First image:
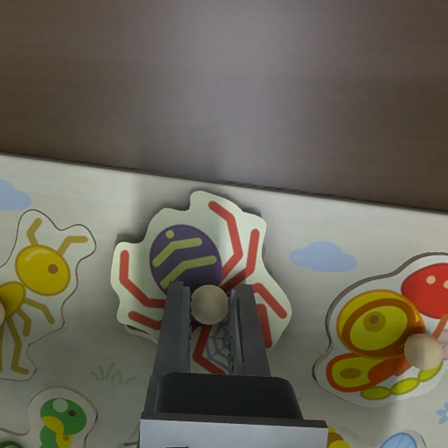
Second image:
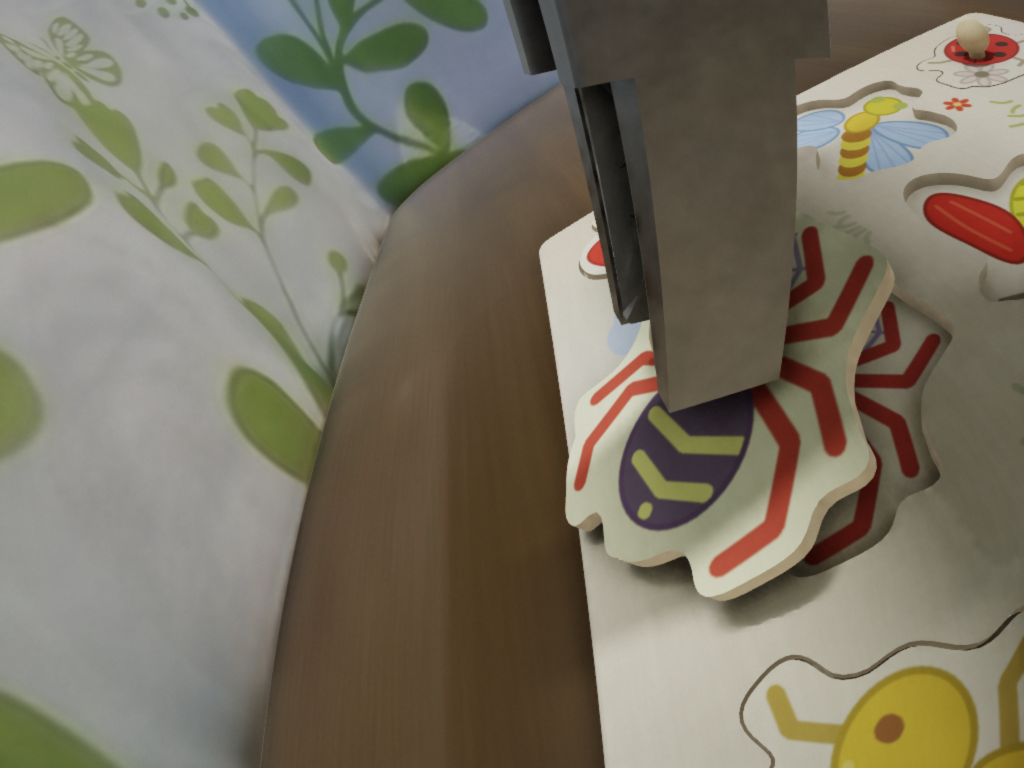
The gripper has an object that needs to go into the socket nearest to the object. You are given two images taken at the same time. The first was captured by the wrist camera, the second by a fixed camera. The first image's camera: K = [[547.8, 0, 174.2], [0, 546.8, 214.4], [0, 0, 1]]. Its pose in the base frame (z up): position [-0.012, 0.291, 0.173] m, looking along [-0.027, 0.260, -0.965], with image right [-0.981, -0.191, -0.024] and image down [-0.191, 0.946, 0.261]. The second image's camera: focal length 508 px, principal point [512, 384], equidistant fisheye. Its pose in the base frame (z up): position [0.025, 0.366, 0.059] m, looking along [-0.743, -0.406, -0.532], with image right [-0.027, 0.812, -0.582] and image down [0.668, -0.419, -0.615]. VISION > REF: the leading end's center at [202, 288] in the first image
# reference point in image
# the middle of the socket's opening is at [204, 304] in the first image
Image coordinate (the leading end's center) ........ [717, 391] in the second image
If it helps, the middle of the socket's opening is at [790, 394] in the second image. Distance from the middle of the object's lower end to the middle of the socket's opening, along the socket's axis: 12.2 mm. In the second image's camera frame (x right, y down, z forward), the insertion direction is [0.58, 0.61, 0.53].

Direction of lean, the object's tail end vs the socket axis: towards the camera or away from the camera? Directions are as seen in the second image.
towards
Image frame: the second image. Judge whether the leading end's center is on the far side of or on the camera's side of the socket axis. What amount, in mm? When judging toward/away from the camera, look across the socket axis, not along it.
camera's side, 3 mm
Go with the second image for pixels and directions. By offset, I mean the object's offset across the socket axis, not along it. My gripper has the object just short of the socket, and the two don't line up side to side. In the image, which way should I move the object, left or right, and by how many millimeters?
Right, 11 mm
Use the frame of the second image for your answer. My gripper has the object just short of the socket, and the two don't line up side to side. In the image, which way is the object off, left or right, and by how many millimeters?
Left, 11 mm
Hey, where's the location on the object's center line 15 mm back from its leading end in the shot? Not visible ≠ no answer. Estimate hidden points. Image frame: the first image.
[204, 294]
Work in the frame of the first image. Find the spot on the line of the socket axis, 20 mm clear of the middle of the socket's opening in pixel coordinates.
[206, 330]
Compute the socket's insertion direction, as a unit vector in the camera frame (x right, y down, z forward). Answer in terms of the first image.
[0.02, -0.26, 0.97]
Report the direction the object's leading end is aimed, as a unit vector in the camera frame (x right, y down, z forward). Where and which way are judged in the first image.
[0.01, 0.01, 1.00]
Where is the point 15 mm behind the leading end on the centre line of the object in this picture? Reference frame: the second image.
[659, 343]
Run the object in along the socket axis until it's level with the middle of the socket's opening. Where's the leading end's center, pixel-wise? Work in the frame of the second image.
[739, 434]
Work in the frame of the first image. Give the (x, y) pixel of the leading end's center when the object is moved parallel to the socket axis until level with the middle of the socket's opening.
[202, 275]
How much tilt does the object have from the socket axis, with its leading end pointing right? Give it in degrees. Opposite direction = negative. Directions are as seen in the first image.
-2
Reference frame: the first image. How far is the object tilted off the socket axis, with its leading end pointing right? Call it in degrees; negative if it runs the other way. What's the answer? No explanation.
-2
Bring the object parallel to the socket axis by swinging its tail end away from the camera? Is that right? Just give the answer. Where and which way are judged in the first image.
yes
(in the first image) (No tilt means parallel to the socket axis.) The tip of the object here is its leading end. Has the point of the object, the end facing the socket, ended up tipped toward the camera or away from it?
Away from it
